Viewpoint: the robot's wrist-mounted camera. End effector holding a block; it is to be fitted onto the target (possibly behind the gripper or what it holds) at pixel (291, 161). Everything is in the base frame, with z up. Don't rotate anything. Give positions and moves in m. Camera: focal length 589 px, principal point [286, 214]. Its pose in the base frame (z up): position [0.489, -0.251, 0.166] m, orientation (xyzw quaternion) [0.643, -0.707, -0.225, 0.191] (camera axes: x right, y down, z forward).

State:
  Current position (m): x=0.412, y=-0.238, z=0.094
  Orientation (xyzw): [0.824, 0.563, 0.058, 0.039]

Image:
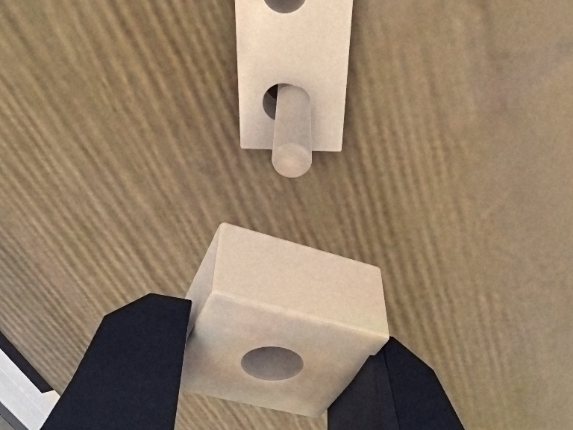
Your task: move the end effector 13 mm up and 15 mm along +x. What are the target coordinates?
x=0.427, y=-0.238, z=0.107
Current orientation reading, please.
[0.824, 0.563, 0.058, 0.039]
